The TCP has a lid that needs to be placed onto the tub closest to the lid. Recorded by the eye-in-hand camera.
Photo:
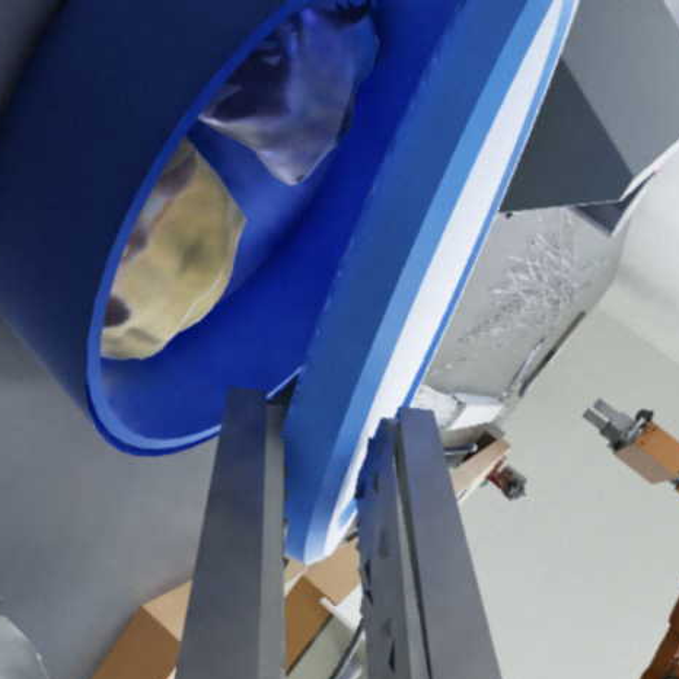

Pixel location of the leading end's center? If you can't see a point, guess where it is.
(404, 257)

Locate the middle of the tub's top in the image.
(314, 236)

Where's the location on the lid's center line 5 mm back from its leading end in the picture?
(433, 269)

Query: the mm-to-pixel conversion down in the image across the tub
6.1

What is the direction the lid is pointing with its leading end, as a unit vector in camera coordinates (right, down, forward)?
[-0.91, -0.41, 0.04]

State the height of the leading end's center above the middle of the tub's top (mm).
15.3 mm

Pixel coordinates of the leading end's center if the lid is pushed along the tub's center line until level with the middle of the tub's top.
(332, 203)

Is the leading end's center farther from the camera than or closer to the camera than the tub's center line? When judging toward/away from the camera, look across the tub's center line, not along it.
Closer

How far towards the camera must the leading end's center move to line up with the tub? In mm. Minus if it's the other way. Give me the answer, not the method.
-1.7

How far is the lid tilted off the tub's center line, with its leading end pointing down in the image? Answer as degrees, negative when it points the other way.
13

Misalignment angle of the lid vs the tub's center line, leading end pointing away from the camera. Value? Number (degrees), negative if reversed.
-9

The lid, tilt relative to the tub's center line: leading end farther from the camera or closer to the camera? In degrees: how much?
Closer, 9 deg

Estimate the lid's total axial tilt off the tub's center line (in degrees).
16 deg
